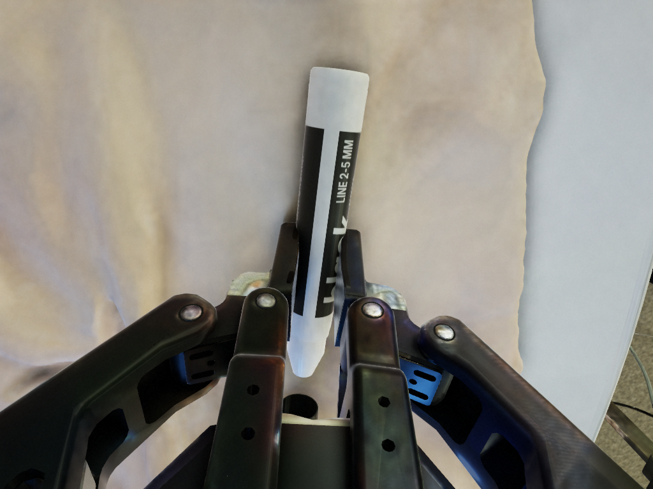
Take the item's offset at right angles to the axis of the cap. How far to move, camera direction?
2 mm toward the camera.
